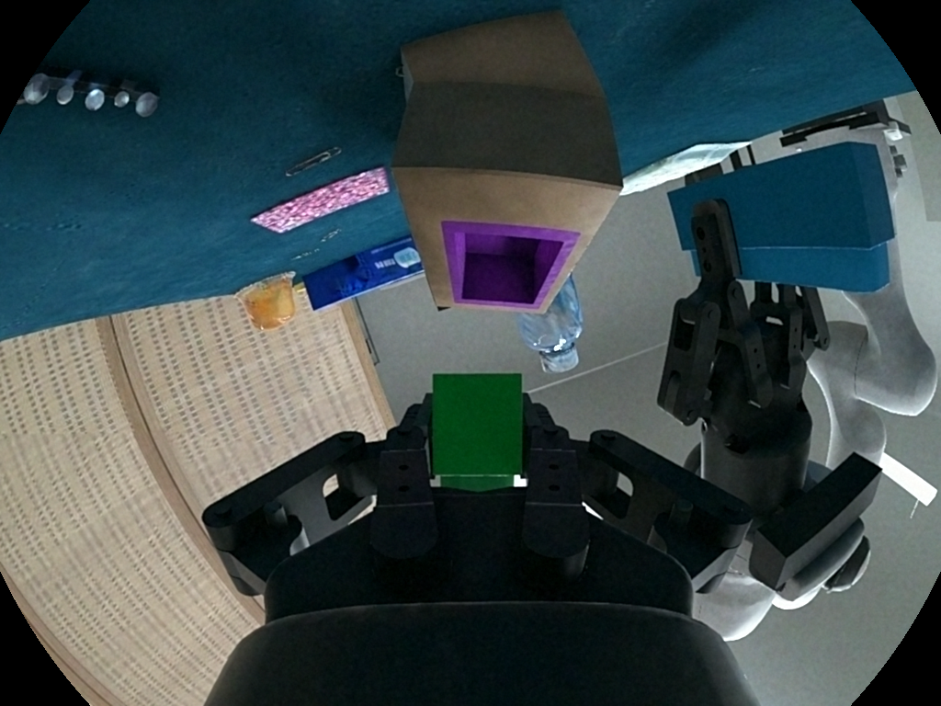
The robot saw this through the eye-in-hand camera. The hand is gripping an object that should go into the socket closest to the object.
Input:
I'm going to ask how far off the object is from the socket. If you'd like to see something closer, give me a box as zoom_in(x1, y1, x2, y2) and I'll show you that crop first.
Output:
zoom_in(250, 160, 660, 570)
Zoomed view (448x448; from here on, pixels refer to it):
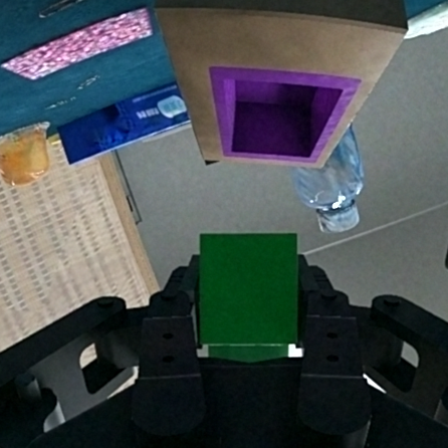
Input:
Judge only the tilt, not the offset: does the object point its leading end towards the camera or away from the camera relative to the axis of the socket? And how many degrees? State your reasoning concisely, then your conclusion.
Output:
If it were straight, the object would be seen about 83° from end-on
It's seen about 89° from end-on
Its rear end leans 89 - 83 = 6° away from the camera, so its leading end points towards the camera
Answer: Towards, 6°
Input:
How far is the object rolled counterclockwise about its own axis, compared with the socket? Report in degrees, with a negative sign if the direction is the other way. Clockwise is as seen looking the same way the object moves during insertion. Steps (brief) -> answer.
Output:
Across its leading end, its midline runs from (208, 235) to (287, 234)
Matched to the socket, that would run from (208, 235) to (287, 234)
So it's rolled about 0°
Answer: 0
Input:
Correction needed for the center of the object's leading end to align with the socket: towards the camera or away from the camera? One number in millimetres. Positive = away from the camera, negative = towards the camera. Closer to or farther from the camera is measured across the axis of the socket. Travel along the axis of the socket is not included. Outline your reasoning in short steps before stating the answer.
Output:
Leading end at (248, 234), socket at (276, 126)
Gap along the axis ≈ 39.1 mm
Pushed straight in, it lands at (254, 140)
Its miss has a component of 15.0 px away from the camera
Scale that way ≈ 0.94 px/mm
Offset = 15.0 / 0.94 = 16.0 mm
Answer: -16.0
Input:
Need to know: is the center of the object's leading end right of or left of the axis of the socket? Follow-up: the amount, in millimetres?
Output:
Left, 8.0 mm
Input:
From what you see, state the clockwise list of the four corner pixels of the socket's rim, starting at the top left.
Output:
(223, 79), (344, 89), (309, 157), (231, 152)
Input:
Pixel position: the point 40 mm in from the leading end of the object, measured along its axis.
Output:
(248, 335)
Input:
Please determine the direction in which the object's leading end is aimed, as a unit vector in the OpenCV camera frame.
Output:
[0.00, -1.00, 0.08]
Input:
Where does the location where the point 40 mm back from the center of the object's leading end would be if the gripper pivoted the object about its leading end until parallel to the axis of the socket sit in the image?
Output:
(240, 337)
